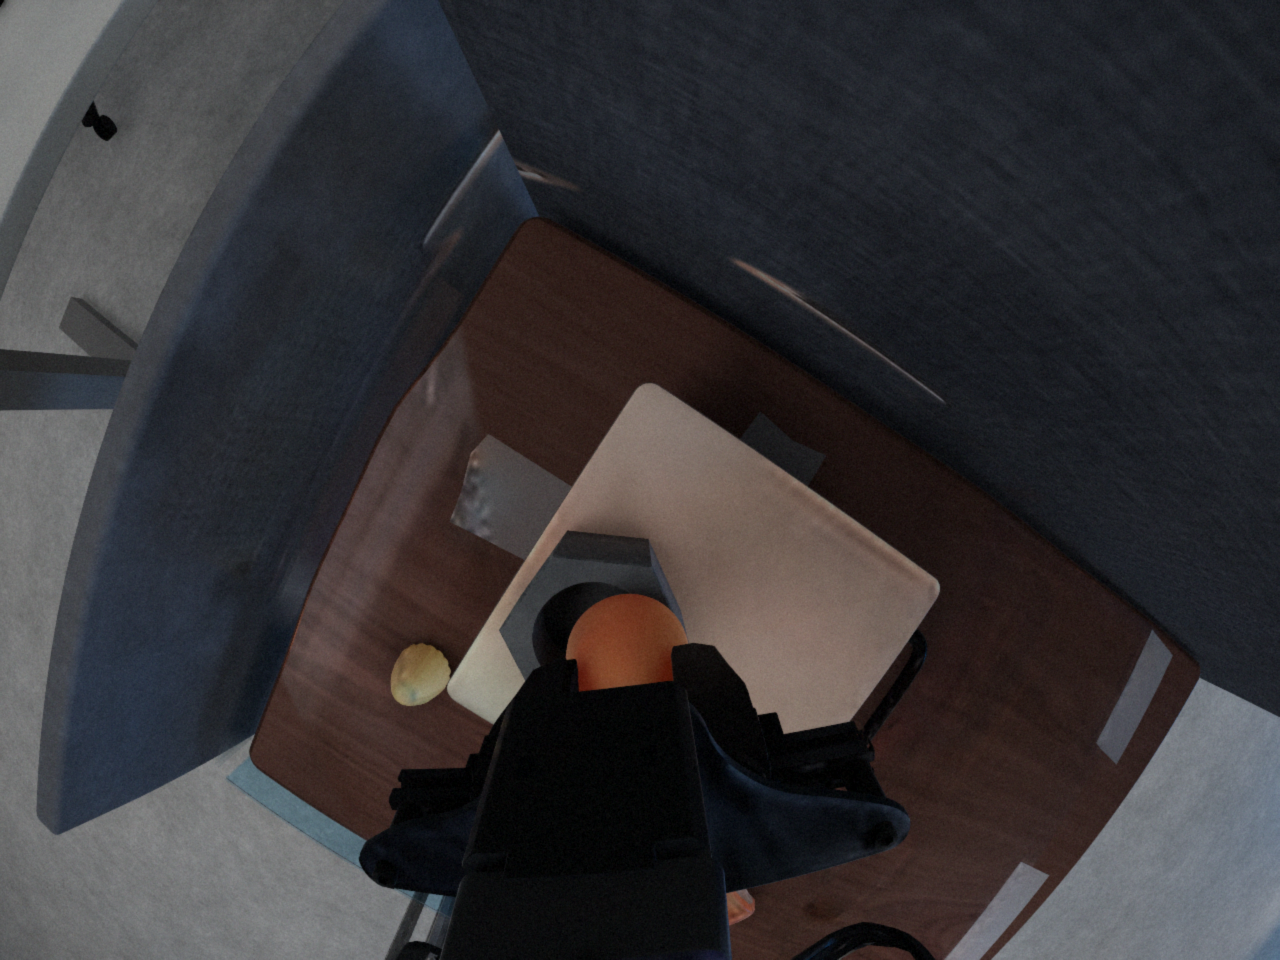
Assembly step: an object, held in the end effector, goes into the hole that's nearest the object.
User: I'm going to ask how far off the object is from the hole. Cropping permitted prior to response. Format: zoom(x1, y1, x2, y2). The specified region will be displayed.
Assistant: zoom(480, 470, 800, 790)
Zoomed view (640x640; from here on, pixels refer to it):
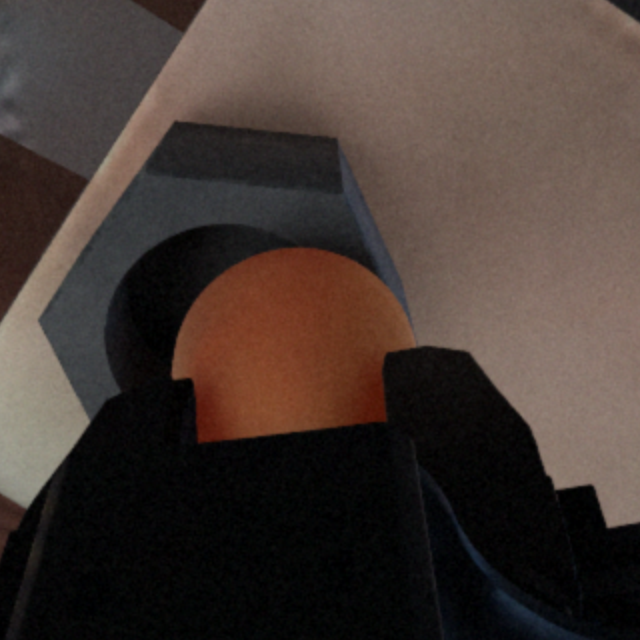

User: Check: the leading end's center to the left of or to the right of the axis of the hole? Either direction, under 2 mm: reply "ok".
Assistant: Right

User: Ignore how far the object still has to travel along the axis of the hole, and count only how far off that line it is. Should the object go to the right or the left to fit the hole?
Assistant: It should go to the left.

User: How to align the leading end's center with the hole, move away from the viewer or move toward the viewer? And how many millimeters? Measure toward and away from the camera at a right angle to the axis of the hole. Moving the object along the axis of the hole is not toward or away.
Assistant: Toward, 1.3 mm

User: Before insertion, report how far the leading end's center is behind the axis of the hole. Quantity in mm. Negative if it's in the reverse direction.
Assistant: 1.3
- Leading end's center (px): (298, 362)
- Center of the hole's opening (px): (228, 344)
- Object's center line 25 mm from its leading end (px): (297, 427)
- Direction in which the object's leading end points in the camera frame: [-0.01, -0.09, 1.00]
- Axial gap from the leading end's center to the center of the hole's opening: 1.5 mm
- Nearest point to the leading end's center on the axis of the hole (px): (227, 347)
